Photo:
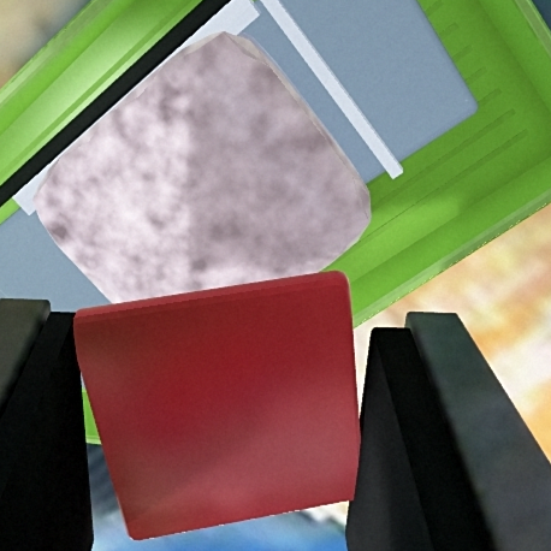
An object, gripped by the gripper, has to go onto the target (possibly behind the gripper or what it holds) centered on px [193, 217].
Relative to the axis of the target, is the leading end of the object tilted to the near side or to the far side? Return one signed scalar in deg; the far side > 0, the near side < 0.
+3

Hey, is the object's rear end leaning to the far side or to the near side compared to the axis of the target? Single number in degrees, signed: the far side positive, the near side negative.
-3

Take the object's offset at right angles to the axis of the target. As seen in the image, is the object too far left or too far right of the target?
Too far right

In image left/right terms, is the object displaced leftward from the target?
No
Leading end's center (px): [227, 411]
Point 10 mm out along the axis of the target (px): [176, 252]
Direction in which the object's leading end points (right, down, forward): [0.02, -0.53, 0.85]
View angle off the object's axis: 35°
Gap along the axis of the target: 34 mm
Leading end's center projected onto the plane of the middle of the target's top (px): [269, 249]
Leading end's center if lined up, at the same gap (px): [120, 368]
